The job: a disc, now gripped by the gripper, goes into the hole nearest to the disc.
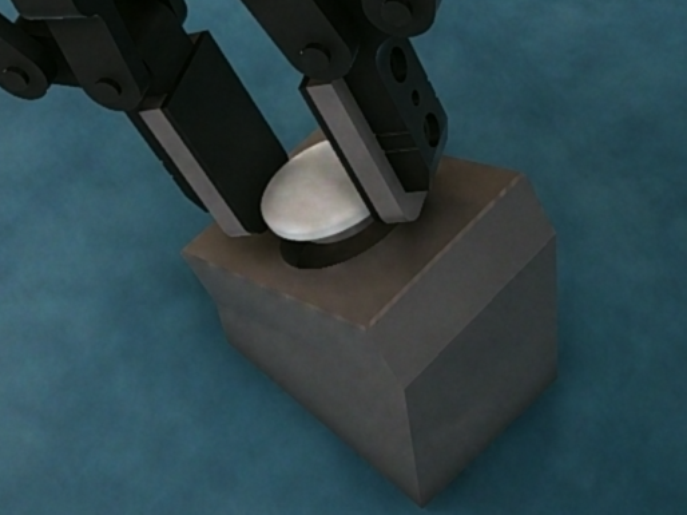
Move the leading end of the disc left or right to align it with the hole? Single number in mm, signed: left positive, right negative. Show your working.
Leading end at x=342, y=210, hole at x=346, y=216
Gap along the axis ≈ 1.7 mm
Pushed straight in, it lands at x=346, y=216
Its miss has a component of 0.2 px left
Scale that way ≈ 4.93 px/mm
Offset = 0.2 / 4.93 = 0.0 mm
Answer: 0.0
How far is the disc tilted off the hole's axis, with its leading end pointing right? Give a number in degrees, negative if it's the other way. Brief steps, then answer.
Leading end at x=342, y=210
10 mm back along its center line: x=322, y=173
If it were straight, that would be at x=319, y=172
The difference has a component of 2.8 px right
At about 5.05 px/mm, that's 2.8 / 5.05 = 0.6 mm
Its back end leans asin(0.6 / 10) = 3° that way, so its leading end points left
Answer: -3
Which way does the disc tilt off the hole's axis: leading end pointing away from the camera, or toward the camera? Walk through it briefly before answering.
Leading end at x=342, y=210
10 mm back along its center line: x=322, y=173
If it were straight, that would be at x=319, y=172
The difference has a component of 1.8 px toward the camera
At about 2.29 px/mm, that's 1.8 / 2.29 = 0.8 mm
Its back end leans asin(0.8 / 10) = 5° that way, so its leading end points away from the camera
Answer: away
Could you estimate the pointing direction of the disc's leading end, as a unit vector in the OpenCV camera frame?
[0.38, 0.72, 0.58]
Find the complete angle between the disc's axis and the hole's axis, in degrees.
5 degrees
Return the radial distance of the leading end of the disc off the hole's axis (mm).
0.1 mm
